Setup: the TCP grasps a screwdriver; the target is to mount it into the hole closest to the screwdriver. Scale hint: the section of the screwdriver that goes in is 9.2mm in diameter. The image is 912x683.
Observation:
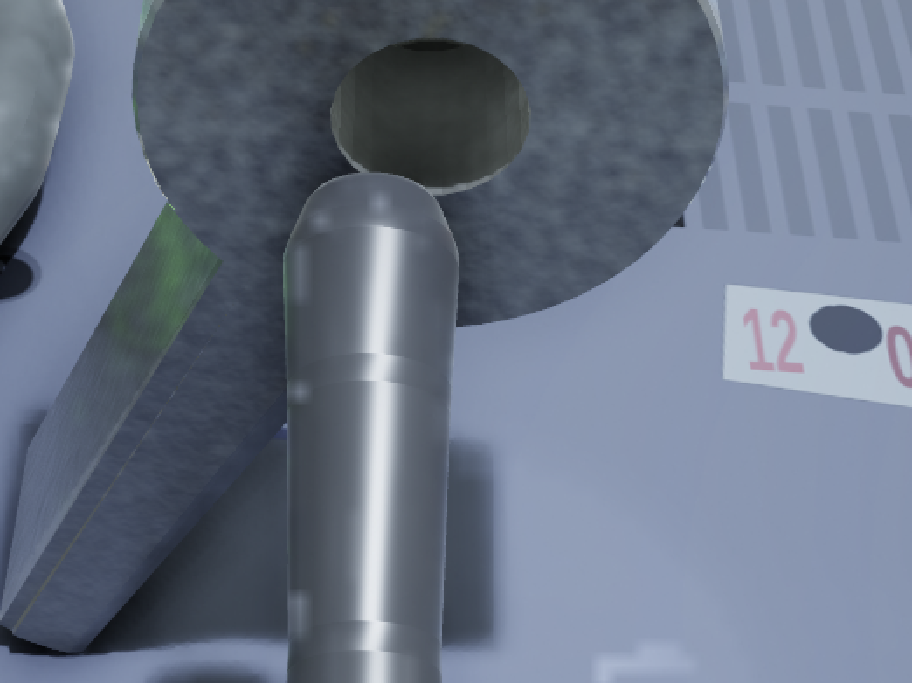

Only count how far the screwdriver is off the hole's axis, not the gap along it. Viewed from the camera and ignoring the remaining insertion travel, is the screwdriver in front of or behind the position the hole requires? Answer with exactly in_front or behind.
behind

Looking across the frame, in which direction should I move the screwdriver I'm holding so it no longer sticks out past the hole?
To the right.

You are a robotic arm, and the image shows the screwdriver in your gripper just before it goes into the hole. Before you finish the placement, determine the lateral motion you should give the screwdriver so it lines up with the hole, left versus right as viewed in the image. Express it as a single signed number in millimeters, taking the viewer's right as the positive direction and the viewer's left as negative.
+3 mm

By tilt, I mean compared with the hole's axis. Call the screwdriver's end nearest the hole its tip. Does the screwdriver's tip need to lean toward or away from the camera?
It needs to lean away from the camera.

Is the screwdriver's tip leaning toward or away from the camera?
It's leaning toward the camera.

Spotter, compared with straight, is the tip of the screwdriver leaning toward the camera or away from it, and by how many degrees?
Toward the camera, 17°
